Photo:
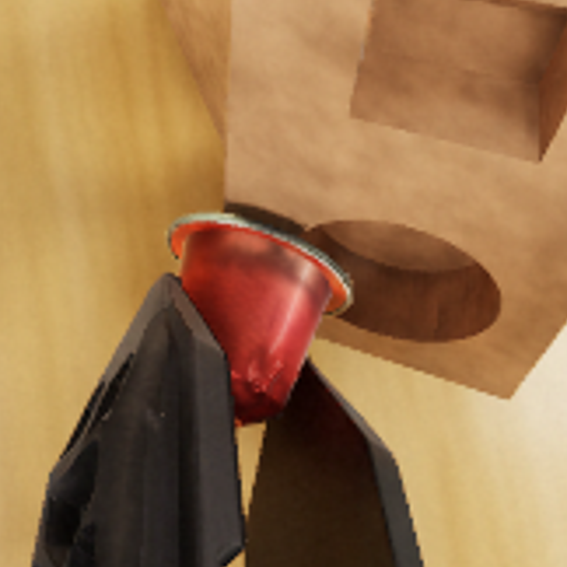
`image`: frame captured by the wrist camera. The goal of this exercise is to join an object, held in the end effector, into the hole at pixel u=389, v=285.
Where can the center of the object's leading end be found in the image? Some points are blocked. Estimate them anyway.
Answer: (257, 263)

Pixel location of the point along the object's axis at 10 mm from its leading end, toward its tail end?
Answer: (242, 313)

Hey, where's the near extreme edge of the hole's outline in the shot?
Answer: (410, 227)

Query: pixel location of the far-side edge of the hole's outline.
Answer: (371, 332)

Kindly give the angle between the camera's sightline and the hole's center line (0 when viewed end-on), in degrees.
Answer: 59

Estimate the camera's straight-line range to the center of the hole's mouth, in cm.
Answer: 14.3 cm

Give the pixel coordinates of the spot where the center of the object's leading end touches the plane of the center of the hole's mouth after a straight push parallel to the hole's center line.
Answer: (263, 247)

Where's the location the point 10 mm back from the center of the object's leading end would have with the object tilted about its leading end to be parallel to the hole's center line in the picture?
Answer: (242, 310)

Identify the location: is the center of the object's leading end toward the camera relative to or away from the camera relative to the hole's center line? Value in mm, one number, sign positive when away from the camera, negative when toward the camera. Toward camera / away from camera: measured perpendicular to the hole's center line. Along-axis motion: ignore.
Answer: 0.4

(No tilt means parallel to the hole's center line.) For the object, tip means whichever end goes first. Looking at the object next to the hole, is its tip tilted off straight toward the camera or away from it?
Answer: Its tip is tilted off toward the camera.

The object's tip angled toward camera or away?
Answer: toward

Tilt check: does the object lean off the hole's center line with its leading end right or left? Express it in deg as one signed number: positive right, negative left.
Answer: 0
